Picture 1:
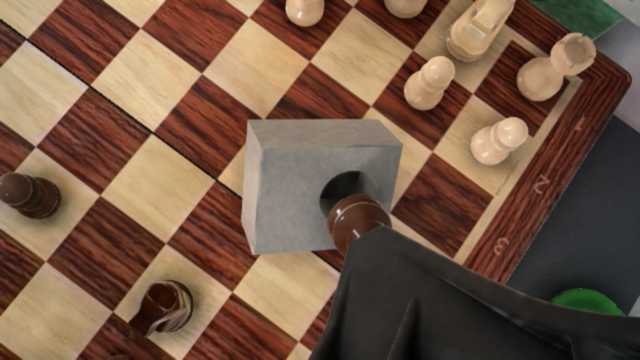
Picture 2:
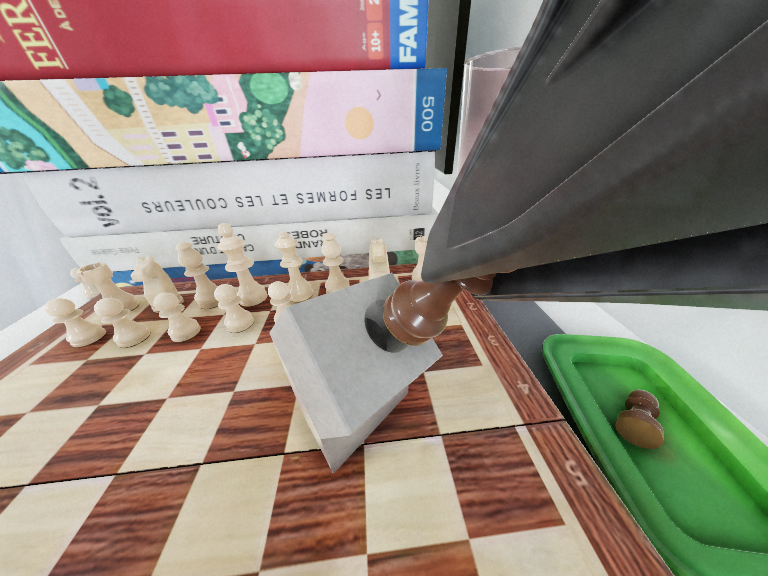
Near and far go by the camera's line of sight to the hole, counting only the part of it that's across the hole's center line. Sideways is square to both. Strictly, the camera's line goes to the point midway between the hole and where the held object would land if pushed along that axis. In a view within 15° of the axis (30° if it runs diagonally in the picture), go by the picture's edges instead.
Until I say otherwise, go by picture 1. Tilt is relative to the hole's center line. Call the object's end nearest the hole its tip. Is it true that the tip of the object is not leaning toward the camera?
Yes
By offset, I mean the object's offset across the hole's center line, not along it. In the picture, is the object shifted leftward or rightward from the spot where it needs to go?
It's shifted leftward.
